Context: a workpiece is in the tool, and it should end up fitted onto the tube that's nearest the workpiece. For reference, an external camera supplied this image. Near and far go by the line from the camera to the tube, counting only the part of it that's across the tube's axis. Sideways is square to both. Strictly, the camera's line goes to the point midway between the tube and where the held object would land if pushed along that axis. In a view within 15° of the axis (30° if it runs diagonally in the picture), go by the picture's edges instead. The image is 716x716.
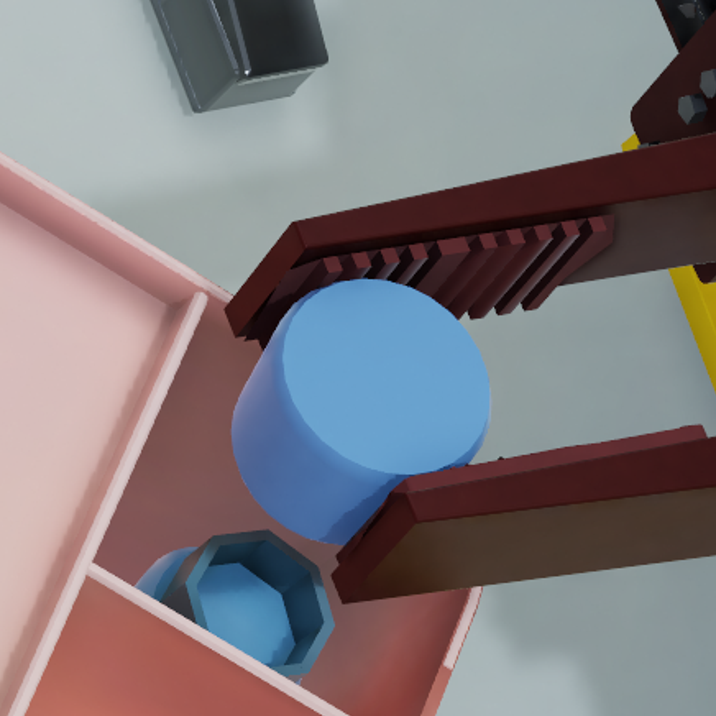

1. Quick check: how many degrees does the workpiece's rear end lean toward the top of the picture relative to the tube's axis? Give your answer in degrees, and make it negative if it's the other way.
7.9
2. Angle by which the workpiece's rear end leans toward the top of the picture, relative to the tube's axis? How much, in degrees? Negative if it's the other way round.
7.9
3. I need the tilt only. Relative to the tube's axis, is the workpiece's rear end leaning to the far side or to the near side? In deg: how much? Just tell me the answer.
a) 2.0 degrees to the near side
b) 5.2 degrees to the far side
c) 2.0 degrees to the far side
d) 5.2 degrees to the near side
a
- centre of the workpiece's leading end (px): (327, 456)
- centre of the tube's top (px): (261, 603)
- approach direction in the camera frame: [-0.48, 0.34, 0.81]
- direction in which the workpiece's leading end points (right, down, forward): [-0.37, 0.43, 0.82]
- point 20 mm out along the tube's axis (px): (332, 548)
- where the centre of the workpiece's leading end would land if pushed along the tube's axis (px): (231, 533)
